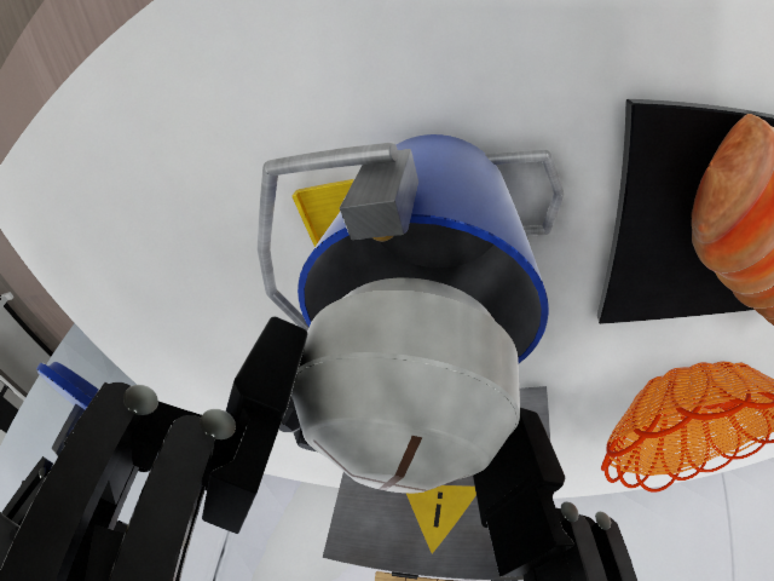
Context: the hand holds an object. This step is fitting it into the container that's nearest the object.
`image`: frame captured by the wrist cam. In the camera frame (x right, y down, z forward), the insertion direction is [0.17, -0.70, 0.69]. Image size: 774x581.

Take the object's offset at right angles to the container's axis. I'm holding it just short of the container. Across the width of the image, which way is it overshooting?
To the left.
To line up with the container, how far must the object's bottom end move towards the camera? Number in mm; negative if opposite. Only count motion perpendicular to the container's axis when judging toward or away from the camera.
-7.7
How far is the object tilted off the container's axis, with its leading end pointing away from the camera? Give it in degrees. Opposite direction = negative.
-1
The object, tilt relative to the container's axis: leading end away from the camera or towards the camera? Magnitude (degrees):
1 deg towards
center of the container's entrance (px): (419, 323)
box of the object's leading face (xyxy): [334, 273, 498, 376]
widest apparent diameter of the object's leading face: 165 px
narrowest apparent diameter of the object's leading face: 101 px
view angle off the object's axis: 54 deg
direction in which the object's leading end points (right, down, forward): [0.17, -0.72, 0.67]
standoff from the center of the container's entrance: 9.6 mm
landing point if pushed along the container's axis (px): (419, 303)
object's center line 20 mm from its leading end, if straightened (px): (401, 414)
